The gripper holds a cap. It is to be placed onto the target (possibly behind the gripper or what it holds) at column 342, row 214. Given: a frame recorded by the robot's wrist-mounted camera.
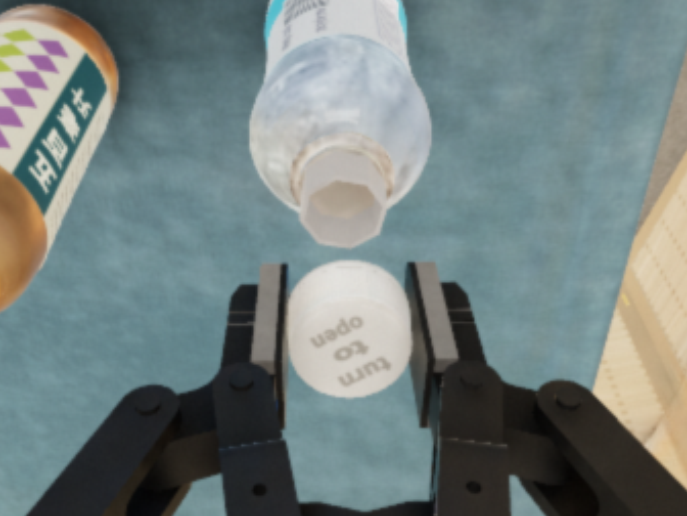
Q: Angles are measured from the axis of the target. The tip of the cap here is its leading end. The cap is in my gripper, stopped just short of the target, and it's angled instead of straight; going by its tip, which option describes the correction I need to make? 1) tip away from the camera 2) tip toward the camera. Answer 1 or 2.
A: 2

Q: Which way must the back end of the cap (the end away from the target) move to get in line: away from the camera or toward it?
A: Away from the camera

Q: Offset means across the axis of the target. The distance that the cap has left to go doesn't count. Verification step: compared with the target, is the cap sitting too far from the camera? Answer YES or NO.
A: YES

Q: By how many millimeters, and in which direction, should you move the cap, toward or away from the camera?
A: 6 mm toward the camera
